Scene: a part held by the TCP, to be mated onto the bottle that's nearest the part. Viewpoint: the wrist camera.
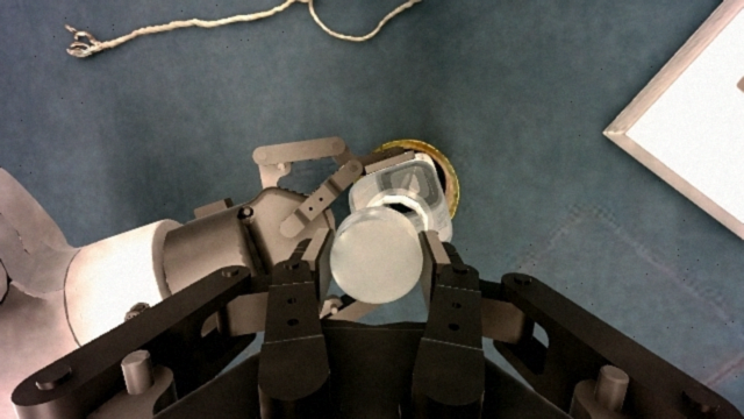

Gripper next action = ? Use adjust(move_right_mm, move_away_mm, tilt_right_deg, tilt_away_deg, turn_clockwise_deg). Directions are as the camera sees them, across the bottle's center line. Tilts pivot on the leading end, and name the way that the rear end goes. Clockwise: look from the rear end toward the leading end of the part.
adjust(5.4, -6.0, -8, -2, 0)

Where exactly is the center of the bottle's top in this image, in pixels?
[393, 233]

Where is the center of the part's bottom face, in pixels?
[376, 247]

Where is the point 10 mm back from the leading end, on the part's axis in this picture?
[376, 255]

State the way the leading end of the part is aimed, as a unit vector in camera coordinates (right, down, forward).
[0.03, -0.28, 0.96]

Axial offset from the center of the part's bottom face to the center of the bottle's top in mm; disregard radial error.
12 mm

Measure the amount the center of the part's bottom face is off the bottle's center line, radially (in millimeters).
8
